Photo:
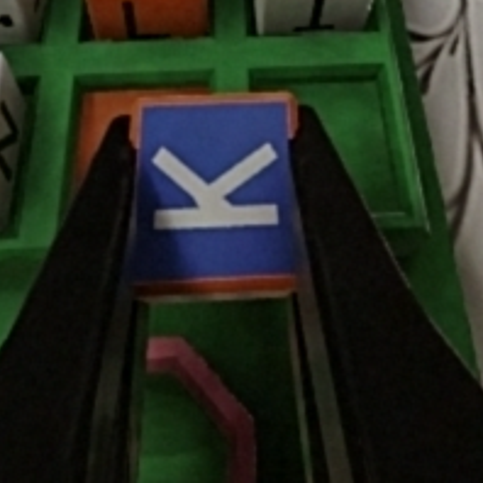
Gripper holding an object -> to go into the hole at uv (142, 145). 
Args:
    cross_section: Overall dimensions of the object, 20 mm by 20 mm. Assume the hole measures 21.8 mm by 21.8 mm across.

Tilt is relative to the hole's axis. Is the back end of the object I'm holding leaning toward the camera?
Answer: Yes.

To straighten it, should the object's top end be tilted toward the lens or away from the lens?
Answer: Away from the lens, 7.3 degrees.

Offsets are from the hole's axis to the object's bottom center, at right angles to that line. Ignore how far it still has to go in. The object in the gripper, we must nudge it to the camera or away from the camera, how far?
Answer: Away from the camera, 15 mm.

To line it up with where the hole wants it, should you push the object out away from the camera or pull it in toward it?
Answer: Push out

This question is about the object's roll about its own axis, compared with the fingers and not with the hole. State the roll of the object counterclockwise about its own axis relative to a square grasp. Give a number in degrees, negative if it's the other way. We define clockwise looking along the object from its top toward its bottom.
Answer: -0.4
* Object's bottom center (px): (215, 210)
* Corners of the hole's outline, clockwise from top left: (75, 75), (214, 70), (217, 225), (57, 233)
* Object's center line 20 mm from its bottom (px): (215, 185)
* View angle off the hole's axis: 19.1 deg
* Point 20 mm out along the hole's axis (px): (132, 95)
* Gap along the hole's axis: 14 mm
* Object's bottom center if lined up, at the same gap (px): (135, 112)
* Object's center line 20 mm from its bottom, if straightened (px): (215, 160)
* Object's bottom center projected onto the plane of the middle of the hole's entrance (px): (215, 237)
